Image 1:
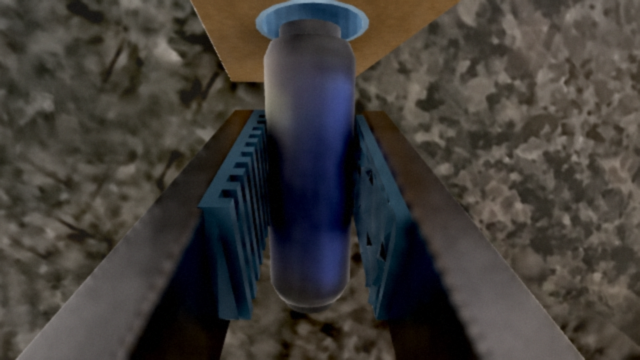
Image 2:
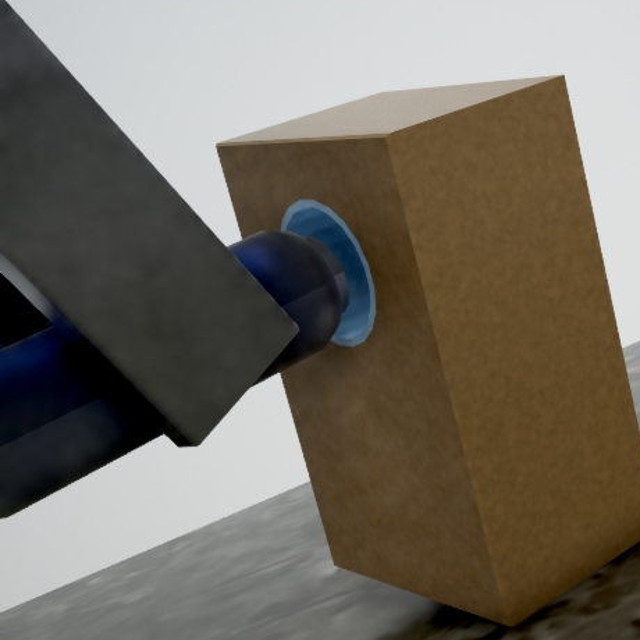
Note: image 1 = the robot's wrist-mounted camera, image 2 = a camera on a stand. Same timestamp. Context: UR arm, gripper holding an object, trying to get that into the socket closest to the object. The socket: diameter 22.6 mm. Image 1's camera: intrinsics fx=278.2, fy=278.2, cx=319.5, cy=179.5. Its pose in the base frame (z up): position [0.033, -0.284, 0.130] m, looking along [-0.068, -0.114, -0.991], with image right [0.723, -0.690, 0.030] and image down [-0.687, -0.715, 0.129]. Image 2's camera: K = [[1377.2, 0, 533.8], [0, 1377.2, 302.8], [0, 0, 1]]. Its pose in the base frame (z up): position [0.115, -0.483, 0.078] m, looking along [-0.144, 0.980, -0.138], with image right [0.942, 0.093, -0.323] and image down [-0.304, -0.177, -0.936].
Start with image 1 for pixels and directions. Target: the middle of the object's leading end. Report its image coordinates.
(310, 30)

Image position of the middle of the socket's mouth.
(312, 27)

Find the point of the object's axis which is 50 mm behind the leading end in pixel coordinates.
(310, 236)

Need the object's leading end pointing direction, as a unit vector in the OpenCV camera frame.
[0.01, -0.98, -0.20]

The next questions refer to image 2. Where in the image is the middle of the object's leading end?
(322, 275)

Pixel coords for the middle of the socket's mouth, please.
(326, 273)

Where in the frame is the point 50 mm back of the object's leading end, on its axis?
(44, 413)

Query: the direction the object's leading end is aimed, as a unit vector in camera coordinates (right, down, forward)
[0.70, -0.40, 0.60]

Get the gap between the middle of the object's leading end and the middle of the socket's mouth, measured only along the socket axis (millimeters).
0.5 mm

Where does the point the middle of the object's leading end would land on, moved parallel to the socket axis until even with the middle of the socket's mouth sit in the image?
(324, 274)

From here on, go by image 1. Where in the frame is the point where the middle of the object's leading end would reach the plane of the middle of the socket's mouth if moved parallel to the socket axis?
(310, 27)

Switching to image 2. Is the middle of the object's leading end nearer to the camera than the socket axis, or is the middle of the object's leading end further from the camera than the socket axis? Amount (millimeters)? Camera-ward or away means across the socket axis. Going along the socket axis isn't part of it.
Further, 0.6 mm

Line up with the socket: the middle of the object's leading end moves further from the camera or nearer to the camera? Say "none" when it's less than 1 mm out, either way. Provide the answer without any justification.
none

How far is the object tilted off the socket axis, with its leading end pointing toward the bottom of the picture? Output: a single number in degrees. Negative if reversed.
-4

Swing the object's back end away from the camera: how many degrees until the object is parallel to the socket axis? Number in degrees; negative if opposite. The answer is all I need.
-1
